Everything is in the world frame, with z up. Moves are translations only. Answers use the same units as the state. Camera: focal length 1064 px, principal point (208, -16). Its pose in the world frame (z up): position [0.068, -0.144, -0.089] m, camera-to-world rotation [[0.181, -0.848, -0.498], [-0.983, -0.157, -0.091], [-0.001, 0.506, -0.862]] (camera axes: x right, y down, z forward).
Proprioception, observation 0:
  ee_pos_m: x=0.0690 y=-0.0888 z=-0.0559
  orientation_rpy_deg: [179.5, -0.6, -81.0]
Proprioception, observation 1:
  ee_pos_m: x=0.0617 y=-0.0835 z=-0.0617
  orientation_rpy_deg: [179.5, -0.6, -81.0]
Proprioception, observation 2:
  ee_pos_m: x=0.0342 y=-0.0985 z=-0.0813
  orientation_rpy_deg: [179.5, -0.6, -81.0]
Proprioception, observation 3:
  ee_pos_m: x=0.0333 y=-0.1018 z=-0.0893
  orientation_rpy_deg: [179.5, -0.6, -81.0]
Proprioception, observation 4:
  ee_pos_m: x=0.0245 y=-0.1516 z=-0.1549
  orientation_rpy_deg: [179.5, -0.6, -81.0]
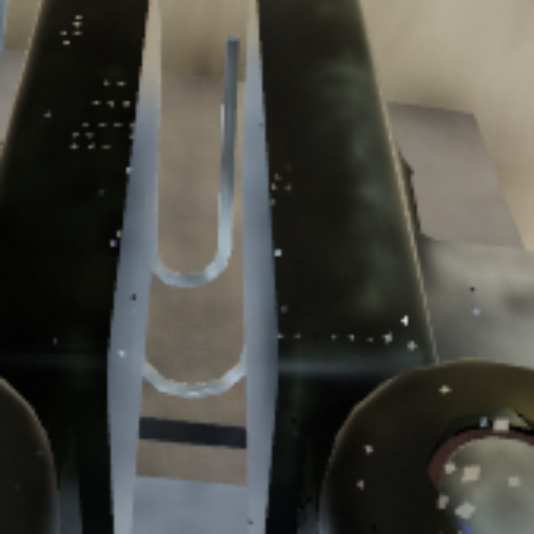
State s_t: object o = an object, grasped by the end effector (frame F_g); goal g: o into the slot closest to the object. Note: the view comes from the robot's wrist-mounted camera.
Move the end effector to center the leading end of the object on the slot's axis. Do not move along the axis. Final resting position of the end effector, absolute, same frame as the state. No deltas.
x=0.0245 y=-0.1523 z=-0.1571
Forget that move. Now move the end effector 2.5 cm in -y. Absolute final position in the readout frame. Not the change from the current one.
x=0.0245 y=-0.1766 z=-0.1549
